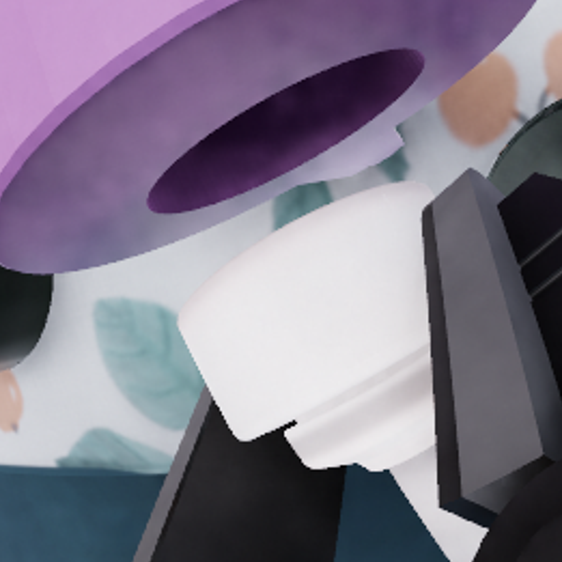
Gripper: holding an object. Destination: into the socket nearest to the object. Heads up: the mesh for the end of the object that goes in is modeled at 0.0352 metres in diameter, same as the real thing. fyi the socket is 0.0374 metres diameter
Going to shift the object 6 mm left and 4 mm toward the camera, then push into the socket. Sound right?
Not yet. That move goes the wrong way. Tilt the object's back end 15 degrees away from the camera, pivoting on its leading end. Move the object 6 mm right and 4 mm toward the camera. Then slide it straight in.
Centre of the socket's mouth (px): x=290, y=140
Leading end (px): x=308, y=265
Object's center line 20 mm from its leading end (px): x=393, y=405
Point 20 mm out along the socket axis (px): x=373, y=286
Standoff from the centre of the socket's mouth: 14 mm
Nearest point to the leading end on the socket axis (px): x=349, y=243
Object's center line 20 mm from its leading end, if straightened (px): x=387, y=400
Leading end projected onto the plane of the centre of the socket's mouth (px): x=254, y=167
